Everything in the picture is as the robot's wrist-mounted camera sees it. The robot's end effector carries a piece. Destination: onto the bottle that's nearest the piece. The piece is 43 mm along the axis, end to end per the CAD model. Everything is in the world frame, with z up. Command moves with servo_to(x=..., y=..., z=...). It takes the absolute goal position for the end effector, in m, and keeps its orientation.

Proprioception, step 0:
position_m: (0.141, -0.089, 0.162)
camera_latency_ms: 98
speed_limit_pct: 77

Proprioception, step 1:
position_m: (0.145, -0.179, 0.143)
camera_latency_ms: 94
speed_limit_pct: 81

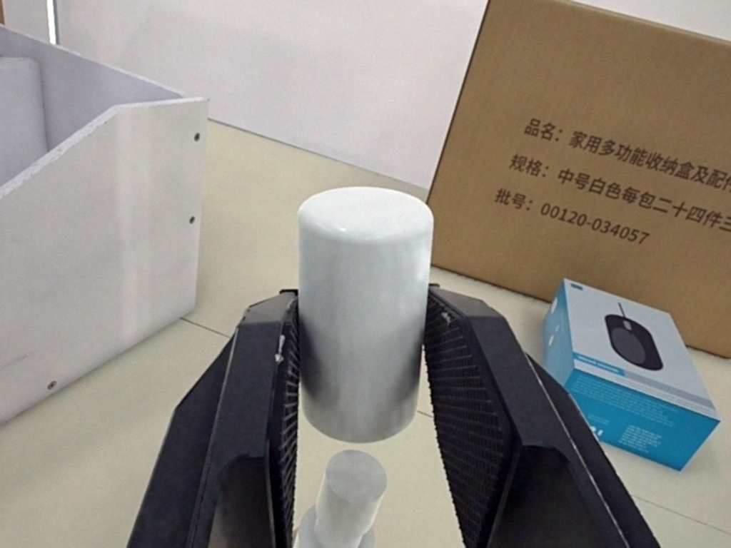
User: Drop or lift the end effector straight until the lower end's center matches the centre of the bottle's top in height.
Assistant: servo_to(x=0.145, y=-0.179, z=0.121)
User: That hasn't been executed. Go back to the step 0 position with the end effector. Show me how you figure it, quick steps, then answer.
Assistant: Now at (0.145, -0.179, 0.143)
Move by (-0.004, 0.090, 0.019)
x: 0.145 - 0.004 = 0.141
y: -0.179 + 0.090 = -0.089
z: 0.143 + 0.019 = 0.162
=> servo_to(x=0.141, y=-0.089, z=0.162)
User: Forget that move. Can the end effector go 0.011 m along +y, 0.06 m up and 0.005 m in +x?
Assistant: servo_to(x=0.150, y=-0.168, z=0.203)
